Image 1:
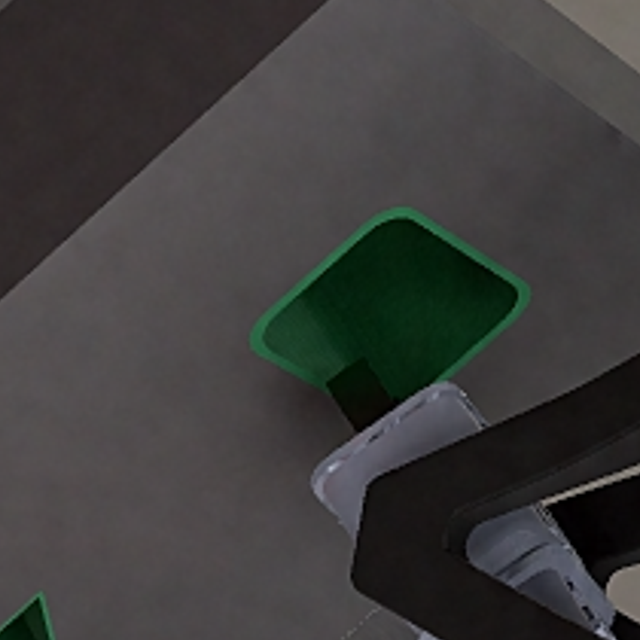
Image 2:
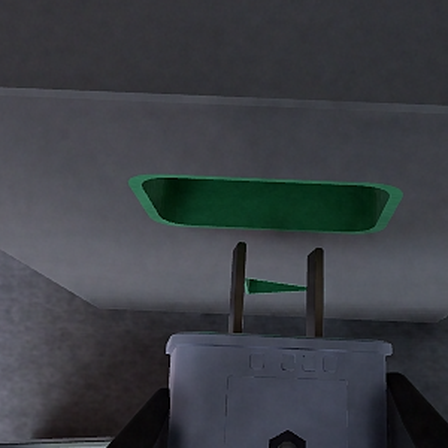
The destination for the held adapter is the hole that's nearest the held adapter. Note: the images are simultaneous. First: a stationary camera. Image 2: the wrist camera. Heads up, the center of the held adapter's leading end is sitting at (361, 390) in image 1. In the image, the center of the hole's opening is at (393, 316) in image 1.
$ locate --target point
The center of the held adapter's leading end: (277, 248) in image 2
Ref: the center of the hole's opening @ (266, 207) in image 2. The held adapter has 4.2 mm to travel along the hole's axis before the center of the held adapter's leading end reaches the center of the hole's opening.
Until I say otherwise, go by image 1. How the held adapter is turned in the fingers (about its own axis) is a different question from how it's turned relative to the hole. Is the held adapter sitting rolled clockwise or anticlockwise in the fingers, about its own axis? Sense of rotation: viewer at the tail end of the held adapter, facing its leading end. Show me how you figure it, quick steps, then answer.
Across its leading end, its midline runs from (342, 404) to (381, 377)
Square in the fingers, that would run from (344, 406) to (379, 375)
So it's rolled about 12° clockwise
Final answer: clockwise
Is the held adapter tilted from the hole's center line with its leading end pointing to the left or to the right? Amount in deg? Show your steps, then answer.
Leading end at (361, 390)
20 mm back along its center line: (433, 499)
If it were straight, that would be at (432, 499)
The difference has a component of 0.5 px to the right
At about 7.71 px/mm, that's 0.5 / 7.71 = 0.1 mm
Its tail end leans asin(0.1 / 20) = 0° that way
Final answer: 0°
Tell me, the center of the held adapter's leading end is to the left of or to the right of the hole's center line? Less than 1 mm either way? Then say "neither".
left
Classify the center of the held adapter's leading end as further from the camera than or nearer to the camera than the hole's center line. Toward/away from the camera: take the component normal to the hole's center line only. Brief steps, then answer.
Image 1: leading end at (361, 390), hole at (393, 316)
Image 2: leading end at (277, 248), hole at (266, 207)
Let g be the gap along the axis, d the offset away from image 1's camera, and s the offset to the right in image 1
s ≈ -8.8 mm
In image 1 it looks 5.9 mm out along the axis: 0.83 g + 0.55 d + 0.01 s = 5.9
In image 2 it looks 2.2 mm across the axis (right is positive): 0.97 d + 0.22 s = 2.2
Solving: g = 4.4 mm, d = 4.3 mm
Final answer: further
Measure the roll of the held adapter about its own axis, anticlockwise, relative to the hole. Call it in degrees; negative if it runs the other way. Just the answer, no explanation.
-11
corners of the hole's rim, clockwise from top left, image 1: (249, 338), (394, 207), (530, 296), (391, 419)
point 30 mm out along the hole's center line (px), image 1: (501, 479)
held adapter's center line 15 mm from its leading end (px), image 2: (275, 341)
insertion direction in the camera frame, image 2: [0.04, -0.92, 0.40]
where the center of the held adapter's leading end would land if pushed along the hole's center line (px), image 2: (278, 224)
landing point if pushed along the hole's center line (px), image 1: (347, 368)
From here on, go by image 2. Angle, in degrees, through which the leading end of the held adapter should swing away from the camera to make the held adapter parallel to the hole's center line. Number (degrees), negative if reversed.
0
